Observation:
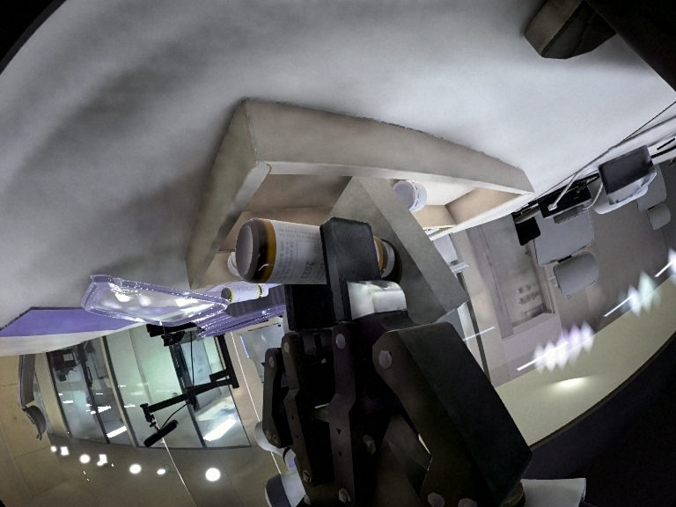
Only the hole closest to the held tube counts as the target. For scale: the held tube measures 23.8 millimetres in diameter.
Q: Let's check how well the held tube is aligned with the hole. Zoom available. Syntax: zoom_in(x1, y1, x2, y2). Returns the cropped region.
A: zoom_in(180, 70, 480, 370)
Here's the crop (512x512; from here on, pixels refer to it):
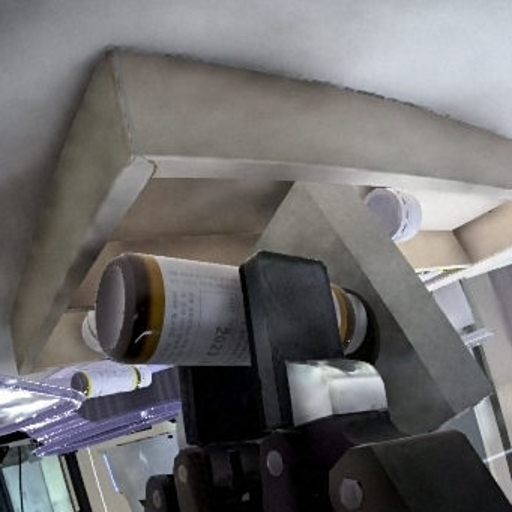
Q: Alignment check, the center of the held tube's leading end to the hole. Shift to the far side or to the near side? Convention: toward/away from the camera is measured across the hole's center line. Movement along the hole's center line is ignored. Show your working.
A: Leading end at (343, 323), hole at (343, 334)
Gap along the axis ≈ 5.4 mm
Pushed straight in, it lands at (355, 321)
Its miss has a component of 14.4 px to the near side
Scale that way ≈ 2.37 px/mm
Offset = 14.4 / 2.37 = 6.1 mm
Final answer: far side
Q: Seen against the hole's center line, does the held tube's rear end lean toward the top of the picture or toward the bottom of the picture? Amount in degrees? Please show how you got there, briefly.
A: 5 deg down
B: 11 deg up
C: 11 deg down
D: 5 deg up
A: Leading end at (343, 323)
50 mm back along its center line: (194, 313)
If it were straight, that would be at (195, 354)
The difference has a component of 39.8 px toward the top of the picture
At about 4.34 px/mm, that's 39.8 / 4.34 = 9.2 mm
Its rear end leans asin(9.2 / 50) = 11° that way, so its leading end points toward the bottom of the picture
Final answer: B
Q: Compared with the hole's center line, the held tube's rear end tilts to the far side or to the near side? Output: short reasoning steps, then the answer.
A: If it were straight, the held tube would be seen about 44° from end-on
It's seen about 43° from end-on
Its rear end leans 44 - 43 = 1° to the near side, so its leading end points to the far side
Final answer: near side
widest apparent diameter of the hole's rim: 80 px
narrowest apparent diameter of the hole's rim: 57 px
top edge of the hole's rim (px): (335, 295)
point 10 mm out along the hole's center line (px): (321, 339)
